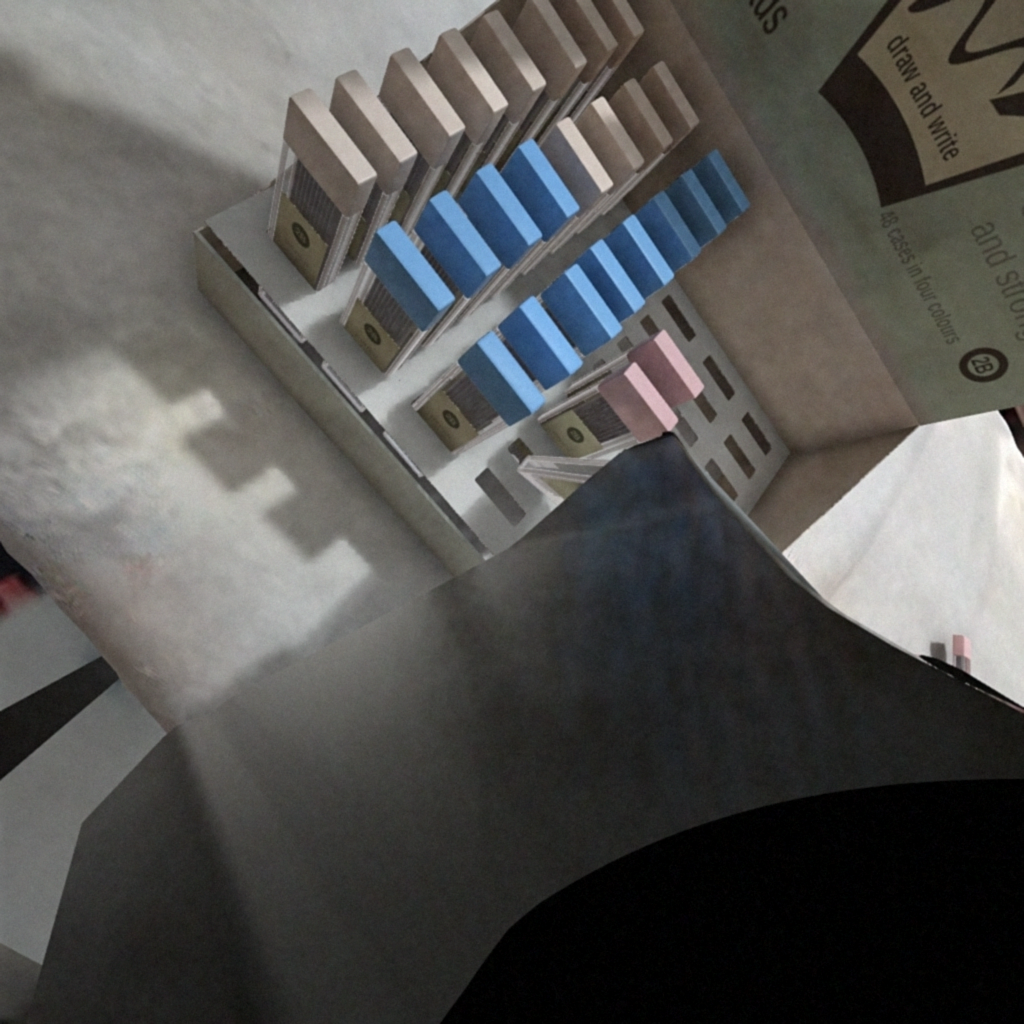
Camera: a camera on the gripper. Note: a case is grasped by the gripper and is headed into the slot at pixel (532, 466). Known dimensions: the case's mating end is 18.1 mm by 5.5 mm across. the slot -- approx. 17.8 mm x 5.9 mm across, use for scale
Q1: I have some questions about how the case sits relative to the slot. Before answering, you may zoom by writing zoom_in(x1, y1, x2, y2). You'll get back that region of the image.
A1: zoom_in(470, 390, 630, 550)
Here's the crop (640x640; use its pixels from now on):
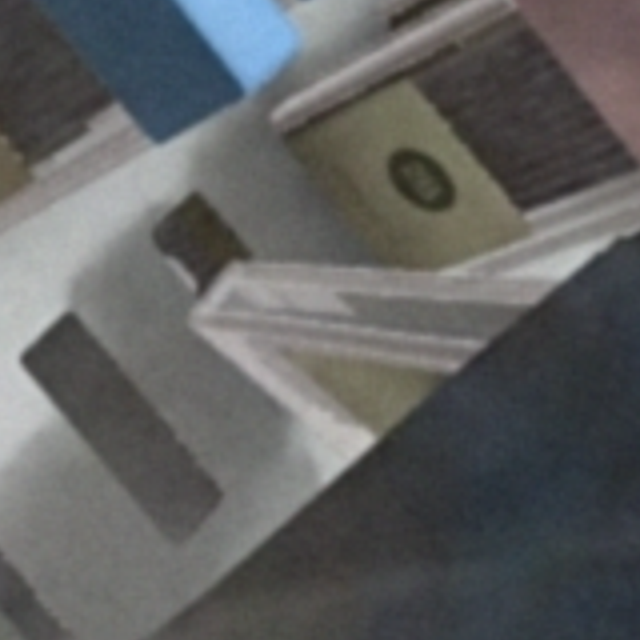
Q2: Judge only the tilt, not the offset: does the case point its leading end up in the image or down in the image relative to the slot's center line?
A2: up
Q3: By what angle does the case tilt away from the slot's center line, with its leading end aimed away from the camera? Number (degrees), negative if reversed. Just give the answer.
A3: 14
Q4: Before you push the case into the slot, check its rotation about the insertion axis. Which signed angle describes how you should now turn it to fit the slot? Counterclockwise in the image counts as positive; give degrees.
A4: -11°
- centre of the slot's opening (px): (248, 304)
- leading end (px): (299, 372)
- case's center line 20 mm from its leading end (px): (417, 393)
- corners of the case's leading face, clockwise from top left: (229, 257), (414, 421), (367, 483), (180, 320)
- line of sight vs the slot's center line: 32°
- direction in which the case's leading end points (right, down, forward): [-0.30, -0.11, 0.95]
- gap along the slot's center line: 6.1 mm
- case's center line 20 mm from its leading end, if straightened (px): (466, 317)
